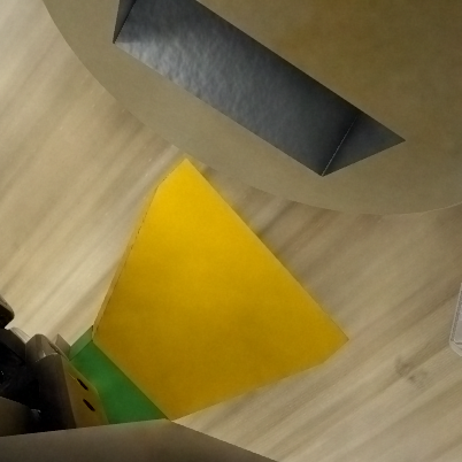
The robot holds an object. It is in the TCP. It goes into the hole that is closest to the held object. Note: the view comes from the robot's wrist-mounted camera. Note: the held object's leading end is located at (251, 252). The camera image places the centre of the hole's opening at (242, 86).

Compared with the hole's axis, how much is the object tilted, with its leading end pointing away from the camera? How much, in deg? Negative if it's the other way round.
-1.0
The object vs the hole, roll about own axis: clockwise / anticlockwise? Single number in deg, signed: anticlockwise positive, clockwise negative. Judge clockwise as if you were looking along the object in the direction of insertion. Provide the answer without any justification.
0.9
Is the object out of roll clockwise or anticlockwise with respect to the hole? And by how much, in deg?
0.9 deg anticlockwise
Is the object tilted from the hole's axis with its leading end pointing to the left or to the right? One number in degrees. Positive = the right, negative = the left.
16.5
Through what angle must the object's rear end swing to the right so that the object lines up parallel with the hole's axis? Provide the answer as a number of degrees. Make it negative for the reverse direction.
16.5
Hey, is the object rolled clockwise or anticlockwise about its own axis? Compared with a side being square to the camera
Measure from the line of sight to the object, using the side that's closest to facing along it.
Clockwise
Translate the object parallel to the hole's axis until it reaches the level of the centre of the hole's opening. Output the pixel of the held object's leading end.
(297, 174)
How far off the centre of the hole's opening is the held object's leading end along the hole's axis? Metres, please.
0.0246 m
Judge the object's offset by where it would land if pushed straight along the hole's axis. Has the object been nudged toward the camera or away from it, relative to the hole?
Away from it
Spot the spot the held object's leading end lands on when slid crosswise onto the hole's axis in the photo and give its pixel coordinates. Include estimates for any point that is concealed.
(187, 185)
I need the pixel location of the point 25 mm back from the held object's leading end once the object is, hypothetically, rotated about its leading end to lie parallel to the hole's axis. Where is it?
(207, 329)
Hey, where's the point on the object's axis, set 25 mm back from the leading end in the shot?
(187, 314)
